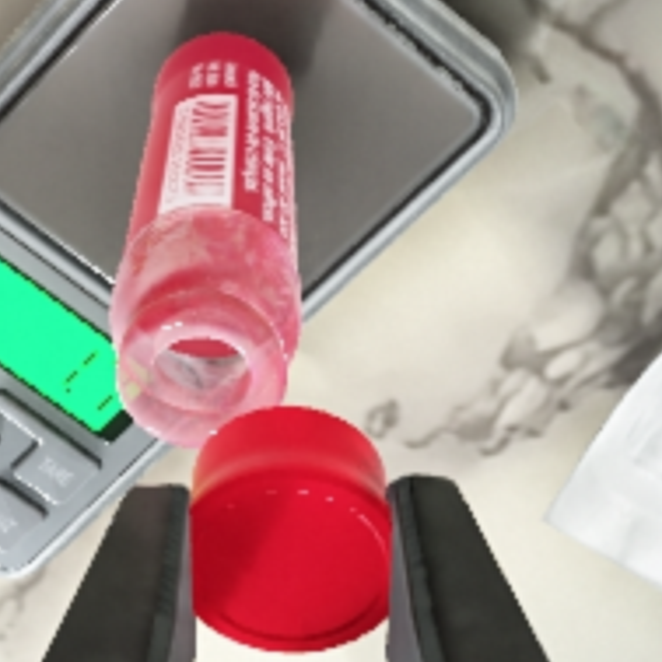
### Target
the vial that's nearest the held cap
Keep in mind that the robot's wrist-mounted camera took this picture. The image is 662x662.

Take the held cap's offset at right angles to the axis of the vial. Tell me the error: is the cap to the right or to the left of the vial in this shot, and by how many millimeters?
To the right, 7.8 millimeters

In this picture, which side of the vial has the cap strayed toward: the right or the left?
It has strayed toward the right.

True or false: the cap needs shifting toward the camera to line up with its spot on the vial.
True
